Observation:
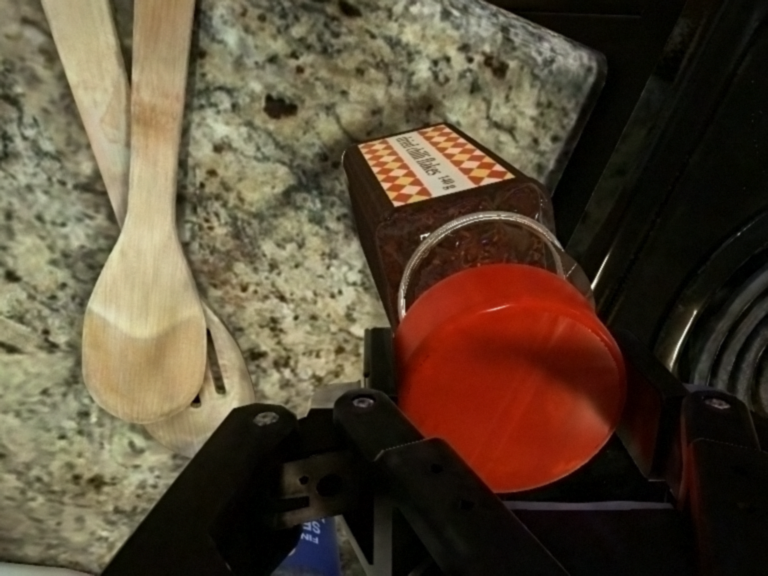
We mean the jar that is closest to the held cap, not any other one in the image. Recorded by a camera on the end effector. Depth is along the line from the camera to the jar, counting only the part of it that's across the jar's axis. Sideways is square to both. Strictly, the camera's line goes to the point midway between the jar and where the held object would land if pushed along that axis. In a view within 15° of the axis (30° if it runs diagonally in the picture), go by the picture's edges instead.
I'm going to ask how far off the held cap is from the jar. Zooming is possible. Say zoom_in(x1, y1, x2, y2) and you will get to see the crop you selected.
zoom_in(240, 166, 650, 576)
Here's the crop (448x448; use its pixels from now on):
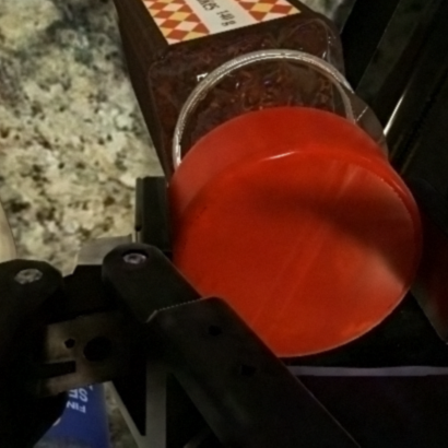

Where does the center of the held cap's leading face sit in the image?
(277, 210)

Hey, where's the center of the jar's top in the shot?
(294, 177)

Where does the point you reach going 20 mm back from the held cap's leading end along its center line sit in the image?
(295, 257)

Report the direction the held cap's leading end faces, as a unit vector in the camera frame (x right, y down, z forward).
[-0.03, -0.41, 0.91]

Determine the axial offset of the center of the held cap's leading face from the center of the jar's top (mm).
6.3 mm

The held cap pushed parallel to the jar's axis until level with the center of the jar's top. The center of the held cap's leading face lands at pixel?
(270, 197)

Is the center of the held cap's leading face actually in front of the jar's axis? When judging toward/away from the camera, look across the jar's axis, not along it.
No

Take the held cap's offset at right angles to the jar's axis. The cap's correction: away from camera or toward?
Toward the camera.

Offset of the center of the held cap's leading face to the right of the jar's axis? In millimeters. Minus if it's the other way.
-7.8

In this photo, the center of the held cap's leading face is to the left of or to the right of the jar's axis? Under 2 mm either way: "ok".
Left

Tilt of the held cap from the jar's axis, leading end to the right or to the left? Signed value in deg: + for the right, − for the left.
6

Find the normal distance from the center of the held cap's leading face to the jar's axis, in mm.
7.9 mm
